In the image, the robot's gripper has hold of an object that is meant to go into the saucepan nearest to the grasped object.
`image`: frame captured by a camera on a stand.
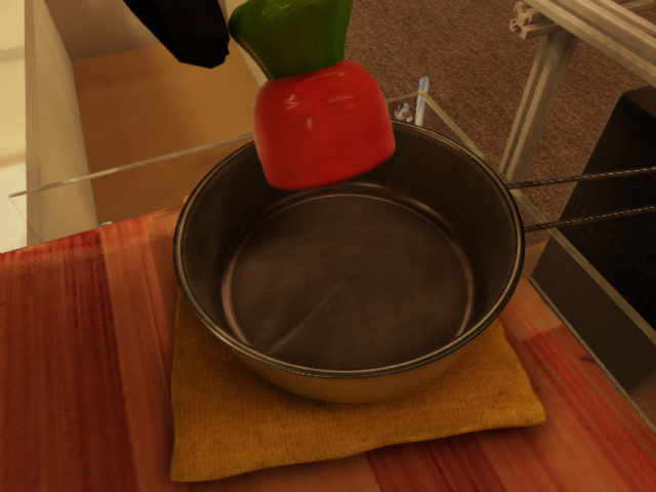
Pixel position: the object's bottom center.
[329, 164]

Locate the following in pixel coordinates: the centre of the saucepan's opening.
[346, 217]

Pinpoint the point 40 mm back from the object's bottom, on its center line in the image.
[287, 9]

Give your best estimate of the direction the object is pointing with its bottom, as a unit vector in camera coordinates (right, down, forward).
[0.25, 0.87, 0.43]

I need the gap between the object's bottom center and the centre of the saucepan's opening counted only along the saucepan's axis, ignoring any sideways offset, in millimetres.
11.0 mm

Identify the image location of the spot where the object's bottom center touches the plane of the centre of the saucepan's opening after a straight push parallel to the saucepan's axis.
[329, 192]

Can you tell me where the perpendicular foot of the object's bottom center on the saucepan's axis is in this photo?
[347, 188]

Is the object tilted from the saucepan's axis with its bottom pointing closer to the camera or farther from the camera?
Closer

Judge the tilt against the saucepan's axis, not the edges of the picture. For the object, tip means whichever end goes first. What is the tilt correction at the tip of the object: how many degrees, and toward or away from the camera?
23.2° away from the camera

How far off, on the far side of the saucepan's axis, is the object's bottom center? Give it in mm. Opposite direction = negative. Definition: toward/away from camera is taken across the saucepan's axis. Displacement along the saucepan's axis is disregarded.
10.0

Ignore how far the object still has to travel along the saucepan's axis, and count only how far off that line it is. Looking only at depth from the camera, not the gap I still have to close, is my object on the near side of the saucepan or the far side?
It's on the far side.

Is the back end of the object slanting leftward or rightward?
It slants leftward.

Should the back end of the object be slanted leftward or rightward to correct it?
It should be slanted rightward.
